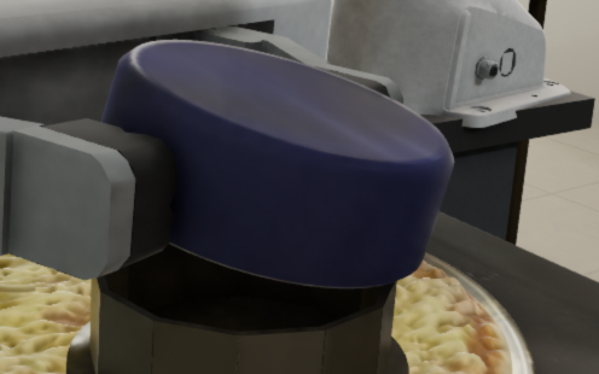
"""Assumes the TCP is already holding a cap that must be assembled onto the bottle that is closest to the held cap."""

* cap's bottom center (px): [258, 208]
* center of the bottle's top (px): [246, 267]
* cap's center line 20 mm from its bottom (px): [292, 96]
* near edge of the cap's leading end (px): [254, 278]
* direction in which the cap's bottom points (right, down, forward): [-0.29, 0.92, 0.25]
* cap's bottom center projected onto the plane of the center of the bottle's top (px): [254, 263]
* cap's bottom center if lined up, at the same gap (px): [249, 211]
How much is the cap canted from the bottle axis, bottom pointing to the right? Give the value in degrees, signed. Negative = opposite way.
-12.7
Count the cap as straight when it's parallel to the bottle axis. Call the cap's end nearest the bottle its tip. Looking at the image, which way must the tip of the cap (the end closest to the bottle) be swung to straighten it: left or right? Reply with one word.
right
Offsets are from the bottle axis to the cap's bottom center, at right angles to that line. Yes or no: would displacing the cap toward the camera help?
Yes
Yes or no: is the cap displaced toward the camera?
No
